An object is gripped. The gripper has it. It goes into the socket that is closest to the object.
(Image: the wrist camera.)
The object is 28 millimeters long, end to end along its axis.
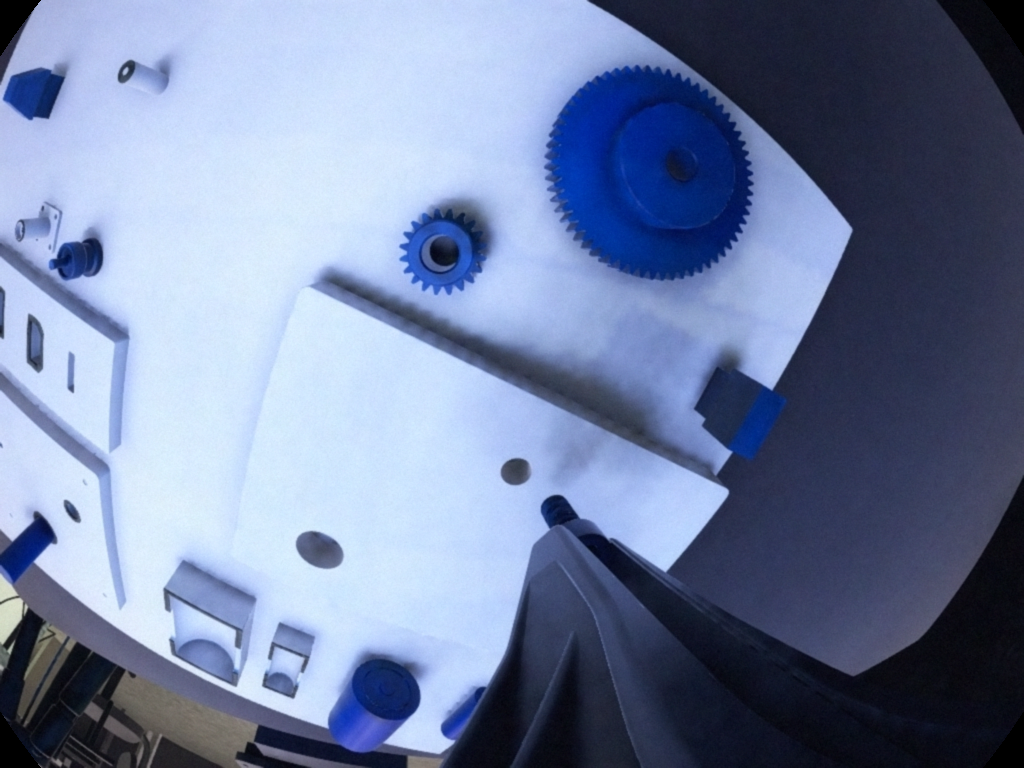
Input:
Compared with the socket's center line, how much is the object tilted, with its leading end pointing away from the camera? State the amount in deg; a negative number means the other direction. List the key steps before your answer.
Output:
Leading end at (554, 507)
10 mm back along its center line: (564, 522)
If it were straight, that would be at (561, 529)
The difference has a component of 5.1 px towards the camera
At about 2.87 px/mm, that's 5.1 / 2.87 = 1.8 mm
Its rear end leans asin(1.8 / 10) = 10° that way, so its leading end points away from the camera
So: 10
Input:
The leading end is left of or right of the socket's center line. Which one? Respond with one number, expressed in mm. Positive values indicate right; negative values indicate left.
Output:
7.7
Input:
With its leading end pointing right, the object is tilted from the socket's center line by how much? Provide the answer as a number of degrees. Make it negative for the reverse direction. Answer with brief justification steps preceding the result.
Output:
Leading end at (554, 507)
10 mm back along its center line: (564, 522)
If it were straight, that would be at (561, 529)
The difference has a component of 4.2 px right
At about 3.89 px/mm, that's 4.2 / 3.89 = 1.1 mm
Its rear end leans asin(1.1 / 10) = 6° that way, so its leading end points left
So: -6
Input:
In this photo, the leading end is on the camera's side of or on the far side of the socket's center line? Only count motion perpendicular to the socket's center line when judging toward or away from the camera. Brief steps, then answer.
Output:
Leading end at (554, 507), socket at (516, 472)
Gap along the axis ≈ 9.9 mm
Pushed straight in, it lands at (548, 487)
Its miss has a component of 23.1 px away from the camera
Scale that way ≈ 2.81 px/mm
Offset = 23.1 / 2.81 = 8.2 mm
So: Far side
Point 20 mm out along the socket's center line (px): (525, 513)
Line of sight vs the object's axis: 29°
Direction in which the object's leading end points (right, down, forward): [-0.16, -0.14, 0.98]
